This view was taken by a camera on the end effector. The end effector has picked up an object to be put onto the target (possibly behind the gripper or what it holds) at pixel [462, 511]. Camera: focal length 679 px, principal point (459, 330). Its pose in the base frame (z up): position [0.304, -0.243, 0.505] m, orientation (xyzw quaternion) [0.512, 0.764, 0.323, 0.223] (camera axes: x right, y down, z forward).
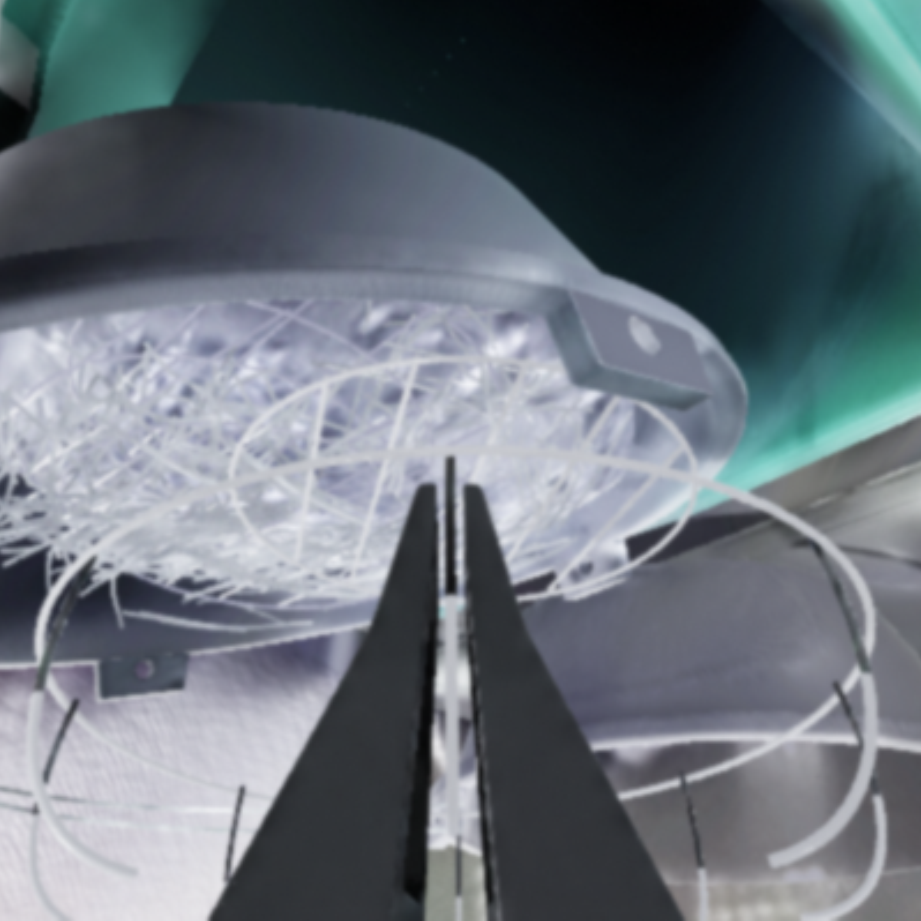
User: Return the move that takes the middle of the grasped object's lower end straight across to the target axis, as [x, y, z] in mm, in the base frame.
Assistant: [11.2, 6.8, 0.0]
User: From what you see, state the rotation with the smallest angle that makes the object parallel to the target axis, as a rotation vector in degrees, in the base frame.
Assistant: [-1, 6, 0]
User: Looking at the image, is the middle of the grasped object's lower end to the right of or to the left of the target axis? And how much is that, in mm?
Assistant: 2.1 mm left
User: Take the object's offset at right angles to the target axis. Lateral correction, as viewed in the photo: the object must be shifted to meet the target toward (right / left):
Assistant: Right
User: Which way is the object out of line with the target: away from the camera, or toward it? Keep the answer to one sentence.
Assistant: It is out of line toward the camera.
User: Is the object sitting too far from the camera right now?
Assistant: No
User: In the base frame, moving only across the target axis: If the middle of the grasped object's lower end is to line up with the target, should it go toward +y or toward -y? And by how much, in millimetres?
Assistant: 6.8 mm +y
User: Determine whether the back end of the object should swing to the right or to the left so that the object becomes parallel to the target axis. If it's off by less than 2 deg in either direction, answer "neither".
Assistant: neither
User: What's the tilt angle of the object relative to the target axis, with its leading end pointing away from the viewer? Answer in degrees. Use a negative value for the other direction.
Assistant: 6
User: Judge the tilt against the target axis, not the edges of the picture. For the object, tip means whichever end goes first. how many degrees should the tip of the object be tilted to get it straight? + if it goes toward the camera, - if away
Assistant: +6°
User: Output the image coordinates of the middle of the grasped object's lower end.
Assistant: (454, 693)
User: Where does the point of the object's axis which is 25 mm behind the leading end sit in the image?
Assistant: (454, 783)
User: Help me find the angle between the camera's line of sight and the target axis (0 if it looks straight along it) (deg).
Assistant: 61
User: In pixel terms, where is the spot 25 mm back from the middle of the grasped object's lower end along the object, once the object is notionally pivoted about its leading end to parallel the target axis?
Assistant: (453, 785)
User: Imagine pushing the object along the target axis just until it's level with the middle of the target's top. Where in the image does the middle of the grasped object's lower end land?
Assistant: (456, 495)
